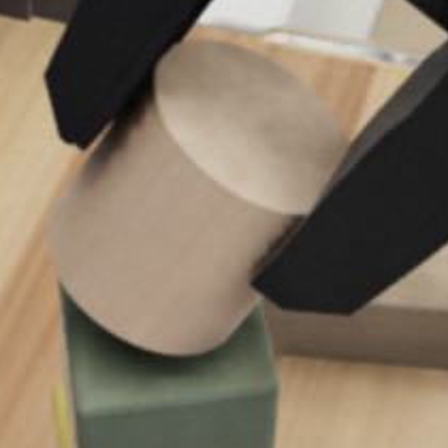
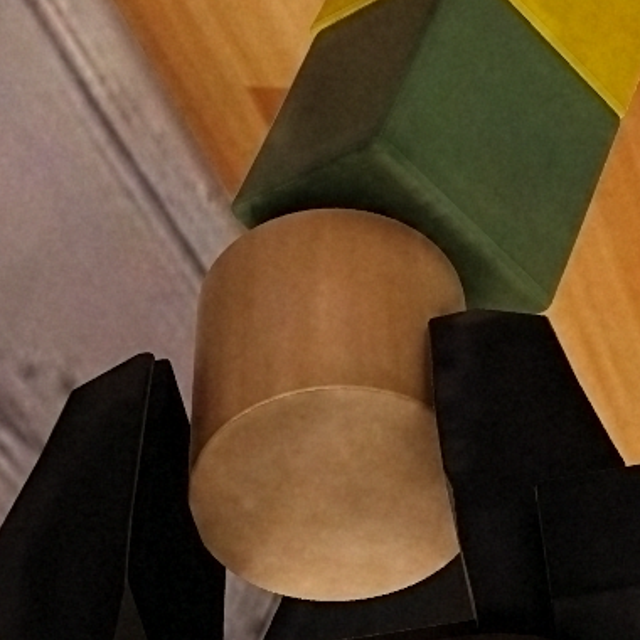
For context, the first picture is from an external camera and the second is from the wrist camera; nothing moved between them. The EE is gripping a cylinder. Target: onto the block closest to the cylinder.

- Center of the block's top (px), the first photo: (165, 315)
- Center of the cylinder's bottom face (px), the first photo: (145, 266)
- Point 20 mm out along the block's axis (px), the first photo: (165, 208)
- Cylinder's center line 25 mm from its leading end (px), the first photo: (242, 141)
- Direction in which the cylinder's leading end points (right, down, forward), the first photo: [-0.53, 0.65, 0.54]
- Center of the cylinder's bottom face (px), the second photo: (331, 315)
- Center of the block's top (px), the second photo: (384, 263)
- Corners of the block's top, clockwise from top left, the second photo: (218, 212), (374, 146), (554, 316), (392, 363)
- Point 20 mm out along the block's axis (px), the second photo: (315, 412)
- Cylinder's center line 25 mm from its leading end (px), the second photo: (337, 477)
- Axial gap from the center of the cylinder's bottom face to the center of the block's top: 8.0 mm
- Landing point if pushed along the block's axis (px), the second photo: (358, 258)
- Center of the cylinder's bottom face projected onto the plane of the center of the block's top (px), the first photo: (145, 307)
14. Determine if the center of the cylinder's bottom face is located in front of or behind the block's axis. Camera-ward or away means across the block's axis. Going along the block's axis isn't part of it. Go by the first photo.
Behind
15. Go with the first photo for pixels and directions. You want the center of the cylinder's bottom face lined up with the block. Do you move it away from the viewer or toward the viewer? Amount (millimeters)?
Toward, 1.5 mm
